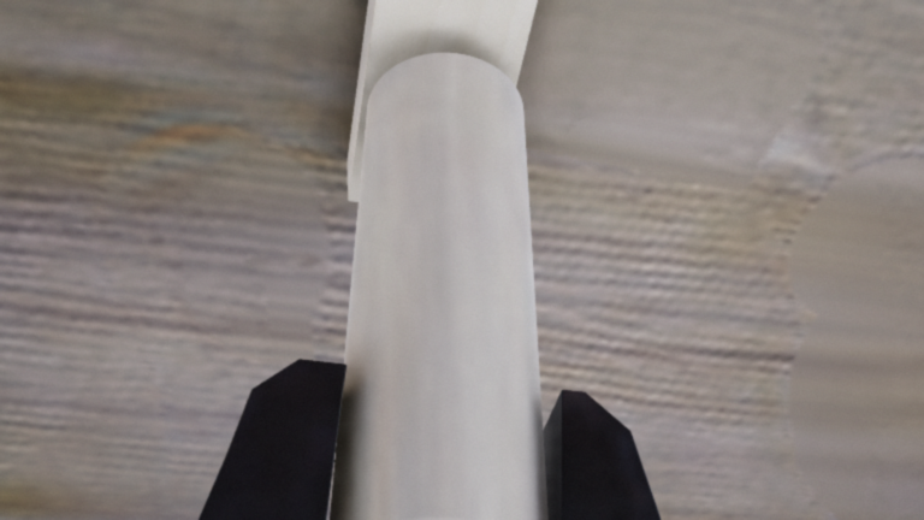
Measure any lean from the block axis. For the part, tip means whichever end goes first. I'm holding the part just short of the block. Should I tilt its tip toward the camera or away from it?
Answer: Away from the camera.

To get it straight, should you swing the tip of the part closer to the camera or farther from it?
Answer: farther

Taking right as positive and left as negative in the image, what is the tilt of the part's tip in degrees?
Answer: 7°

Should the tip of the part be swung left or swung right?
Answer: It should be swung left.

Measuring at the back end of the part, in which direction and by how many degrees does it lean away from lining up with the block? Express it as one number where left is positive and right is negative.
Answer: +7°

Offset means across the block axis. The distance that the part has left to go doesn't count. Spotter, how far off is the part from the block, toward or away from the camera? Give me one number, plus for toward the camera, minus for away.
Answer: -2.6 mm
